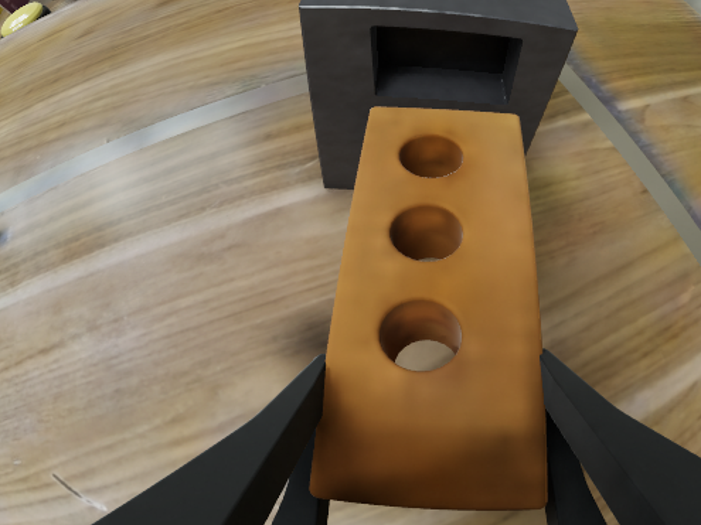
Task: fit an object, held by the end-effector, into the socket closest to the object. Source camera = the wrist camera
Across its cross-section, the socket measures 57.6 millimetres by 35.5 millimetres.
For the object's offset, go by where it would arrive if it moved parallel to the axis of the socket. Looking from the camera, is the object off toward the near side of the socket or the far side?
Far side
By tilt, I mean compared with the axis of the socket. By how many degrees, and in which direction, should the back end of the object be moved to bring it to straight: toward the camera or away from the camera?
5.4°, away from the camera
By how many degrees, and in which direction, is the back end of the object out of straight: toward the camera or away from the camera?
5.4°, toward the camera
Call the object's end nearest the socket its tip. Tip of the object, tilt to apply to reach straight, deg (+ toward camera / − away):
5.4°
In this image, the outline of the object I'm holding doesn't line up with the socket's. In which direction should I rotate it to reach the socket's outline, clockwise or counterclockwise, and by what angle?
Clockwise, 4.9°.
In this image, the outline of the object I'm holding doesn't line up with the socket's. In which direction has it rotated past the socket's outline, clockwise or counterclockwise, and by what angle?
Counterclockwise, 4.9°.
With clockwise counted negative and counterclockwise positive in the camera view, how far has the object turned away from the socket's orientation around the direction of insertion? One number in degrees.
+4.9°
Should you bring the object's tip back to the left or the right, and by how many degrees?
The left, 3.1°
